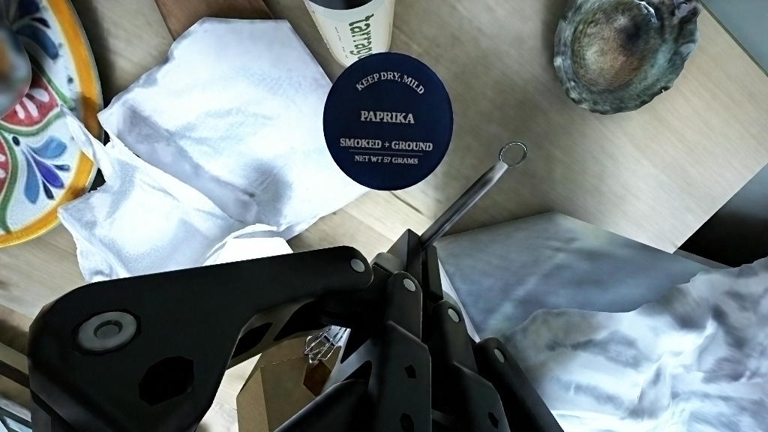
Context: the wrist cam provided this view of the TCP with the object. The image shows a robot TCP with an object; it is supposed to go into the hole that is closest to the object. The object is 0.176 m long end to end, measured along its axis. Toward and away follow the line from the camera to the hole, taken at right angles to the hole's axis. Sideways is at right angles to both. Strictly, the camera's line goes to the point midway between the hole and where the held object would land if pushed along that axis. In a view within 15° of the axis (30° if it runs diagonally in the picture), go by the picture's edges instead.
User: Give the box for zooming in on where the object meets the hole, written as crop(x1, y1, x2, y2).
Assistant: crop(240, 310, 350, 420)
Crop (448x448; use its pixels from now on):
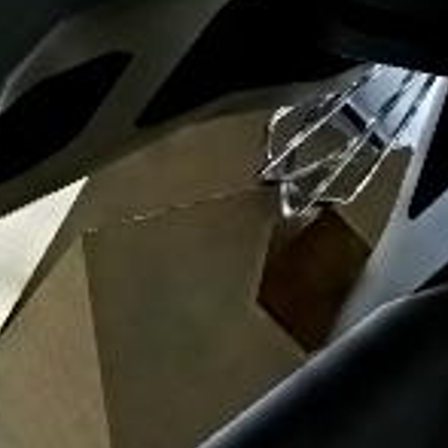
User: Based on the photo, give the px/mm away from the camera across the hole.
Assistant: 6.1
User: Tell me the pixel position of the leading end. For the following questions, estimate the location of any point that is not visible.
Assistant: [283, 185]
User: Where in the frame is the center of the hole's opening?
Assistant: [319, 276]
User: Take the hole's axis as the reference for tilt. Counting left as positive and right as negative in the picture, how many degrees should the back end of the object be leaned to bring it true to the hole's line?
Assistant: 2°
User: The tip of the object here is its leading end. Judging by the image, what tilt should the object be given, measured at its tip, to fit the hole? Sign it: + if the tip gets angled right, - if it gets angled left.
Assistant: 2°
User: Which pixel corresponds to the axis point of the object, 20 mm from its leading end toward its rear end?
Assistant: [339, 130]
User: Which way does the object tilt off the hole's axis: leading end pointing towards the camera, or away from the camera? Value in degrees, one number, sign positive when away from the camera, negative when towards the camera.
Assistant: 1
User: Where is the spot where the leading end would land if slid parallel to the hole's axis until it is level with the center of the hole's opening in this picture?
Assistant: [270, 199]
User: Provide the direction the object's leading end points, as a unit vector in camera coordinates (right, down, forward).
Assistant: [-0.58, 0.69, 0.44]
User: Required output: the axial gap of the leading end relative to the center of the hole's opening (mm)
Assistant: 4.7
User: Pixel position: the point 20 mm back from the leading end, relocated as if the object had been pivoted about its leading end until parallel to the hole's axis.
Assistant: [338, 125]
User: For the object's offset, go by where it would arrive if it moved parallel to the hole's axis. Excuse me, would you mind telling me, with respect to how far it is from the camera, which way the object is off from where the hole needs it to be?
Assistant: Too far from the camera
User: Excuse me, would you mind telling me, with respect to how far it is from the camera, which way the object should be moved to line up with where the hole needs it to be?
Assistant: Nearer the camera
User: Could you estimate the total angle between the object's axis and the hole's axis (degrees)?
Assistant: 2
